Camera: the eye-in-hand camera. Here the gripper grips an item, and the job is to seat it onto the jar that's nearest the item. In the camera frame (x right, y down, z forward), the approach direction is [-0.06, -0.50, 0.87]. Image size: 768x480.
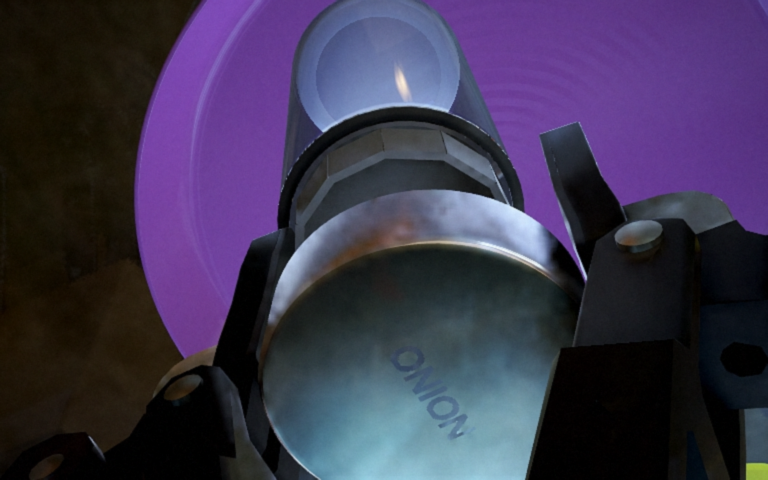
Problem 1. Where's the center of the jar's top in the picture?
(406, 252)
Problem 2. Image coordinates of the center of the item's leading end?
(430, 331)
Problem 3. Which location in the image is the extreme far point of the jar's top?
(421, 343)
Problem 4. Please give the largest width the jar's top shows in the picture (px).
226 px
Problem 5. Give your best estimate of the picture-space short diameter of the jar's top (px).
193 px
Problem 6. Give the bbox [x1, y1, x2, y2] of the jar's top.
[293, 150, 518, 344]
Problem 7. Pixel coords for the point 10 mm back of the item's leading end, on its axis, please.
(431, 377)
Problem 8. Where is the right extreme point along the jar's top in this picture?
(518, 234)
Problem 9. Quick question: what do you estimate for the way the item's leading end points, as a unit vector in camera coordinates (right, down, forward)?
[0.02, -0.49, 0.87]
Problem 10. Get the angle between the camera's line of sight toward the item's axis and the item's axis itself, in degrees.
36 deg
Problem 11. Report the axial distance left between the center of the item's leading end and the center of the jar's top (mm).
27.1 mm
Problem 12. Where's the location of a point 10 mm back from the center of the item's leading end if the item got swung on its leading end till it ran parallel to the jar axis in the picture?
(438, 378)
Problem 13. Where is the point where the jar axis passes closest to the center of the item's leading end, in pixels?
(421, 352)
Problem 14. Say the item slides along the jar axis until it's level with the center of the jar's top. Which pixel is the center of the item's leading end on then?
(412, 233)
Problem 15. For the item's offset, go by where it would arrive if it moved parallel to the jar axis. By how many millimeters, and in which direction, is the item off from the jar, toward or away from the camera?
3.4 mm toward the camera
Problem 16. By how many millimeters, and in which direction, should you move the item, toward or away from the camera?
3.4 mm away from the camera
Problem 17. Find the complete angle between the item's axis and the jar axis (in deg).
5 deg
